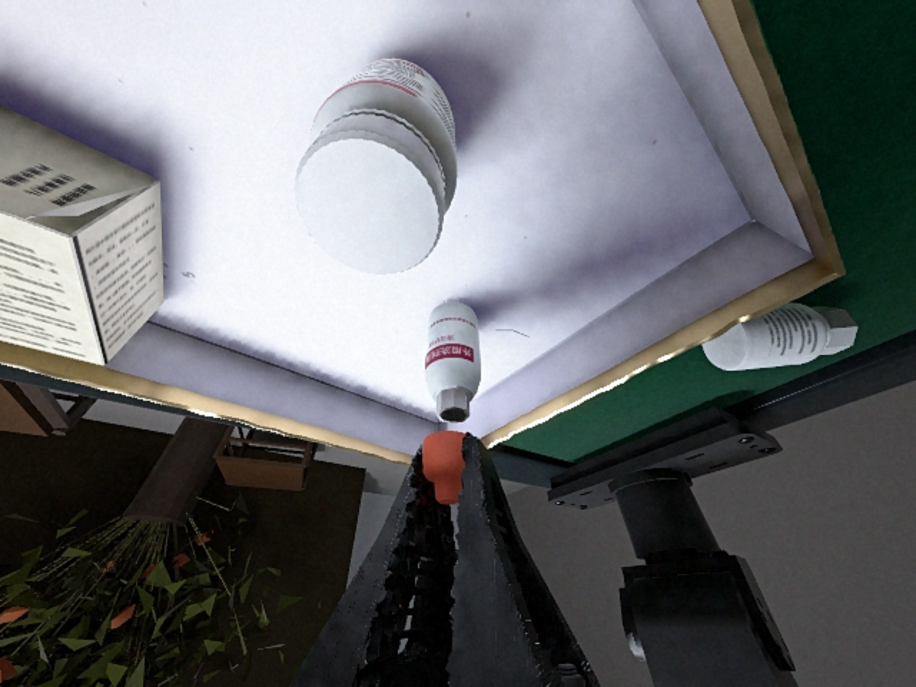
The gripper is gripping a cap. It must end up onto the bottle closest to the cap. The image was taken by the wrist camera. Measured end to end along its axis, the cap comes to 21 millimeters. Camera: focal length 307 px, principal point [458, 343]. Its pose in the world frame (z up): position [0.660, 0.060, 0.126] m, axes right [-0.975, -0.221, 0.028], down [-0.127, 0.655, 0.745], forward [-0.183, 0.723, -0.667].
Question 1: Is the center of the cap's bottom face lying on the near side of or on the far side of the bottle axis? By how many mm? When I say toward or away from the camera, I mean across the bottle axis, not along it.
4.7 mm to the near side

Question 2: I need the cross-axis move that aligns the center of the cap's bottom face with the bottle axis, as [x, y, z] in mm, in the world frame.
[-3.2, 4.1, 0.0]

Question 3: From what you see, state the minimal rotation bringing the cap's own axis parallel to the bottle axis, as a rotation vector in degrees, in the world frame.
[1, 1, 0]

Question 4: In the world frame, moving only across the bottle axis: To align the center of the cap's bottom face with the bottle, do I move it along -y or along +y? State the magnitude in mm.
4.1 mm +y

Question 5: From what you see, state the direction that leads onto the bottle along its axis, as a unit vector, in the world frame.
[0.00, 0.00, -1.00]

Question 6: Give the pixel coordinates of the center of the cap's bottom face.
[447, 441]

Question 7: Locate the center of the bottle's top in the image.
[453, 415]

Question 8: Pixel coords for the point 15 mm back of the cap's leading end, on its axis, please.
[448, 482]

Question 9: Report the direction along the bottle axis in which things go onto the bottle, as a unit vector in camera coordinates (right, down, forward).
[-0.03, -0.74, 0.67]

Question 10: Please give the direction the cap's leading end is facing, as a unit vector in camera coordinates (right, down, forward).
[-0.04, -0.76, 0.65]

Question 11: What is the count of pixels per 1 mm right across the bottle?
2.4

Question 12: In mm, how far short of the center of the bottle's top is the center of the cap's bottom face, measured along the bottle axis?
13.4 mm

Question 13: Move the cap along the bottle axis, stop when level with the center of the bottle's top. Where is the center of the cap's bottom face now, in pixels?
[447, 410]

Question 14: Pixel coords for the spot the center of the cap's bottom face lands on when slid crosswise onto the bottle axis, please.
[453, 446]
